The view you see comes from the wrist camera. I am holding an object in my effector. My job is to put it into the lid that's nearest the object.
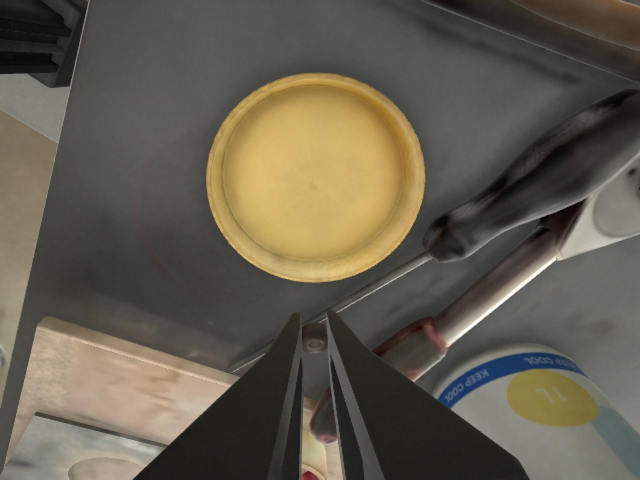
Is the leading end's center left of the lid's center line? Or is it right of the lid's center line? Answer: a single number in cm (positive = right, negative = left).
-0.5

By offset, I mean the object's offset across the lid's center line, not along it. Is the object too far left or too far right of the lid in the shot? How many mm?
Left, 5 mm

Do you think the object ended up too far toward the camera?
No

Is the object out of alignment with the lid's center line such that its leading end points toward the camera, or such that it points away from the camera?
Toward

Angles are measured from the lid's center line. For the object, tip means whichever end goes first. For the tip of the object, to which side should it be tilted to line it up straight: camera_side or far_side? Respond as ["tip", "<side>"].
["tip", "far_side"]

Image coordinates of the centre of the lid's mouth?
[317, 195]

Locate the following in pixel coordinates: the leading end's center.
[314, 331]

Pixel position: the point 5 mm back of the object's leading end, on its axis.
[315, 342]

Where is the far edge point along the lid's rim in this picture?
[323, 280]

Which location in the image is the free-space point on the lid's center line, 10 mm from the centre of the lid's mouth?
[318, 204]

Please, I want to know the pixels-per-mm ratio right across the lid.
2.4

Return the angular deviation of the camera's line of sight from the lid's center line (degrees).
21 deg

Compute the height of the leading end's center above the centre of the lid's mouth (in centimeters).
3.8 cm

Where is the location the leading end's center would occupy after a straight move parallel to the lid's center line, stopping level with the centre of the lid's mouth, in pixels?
[311, 273]
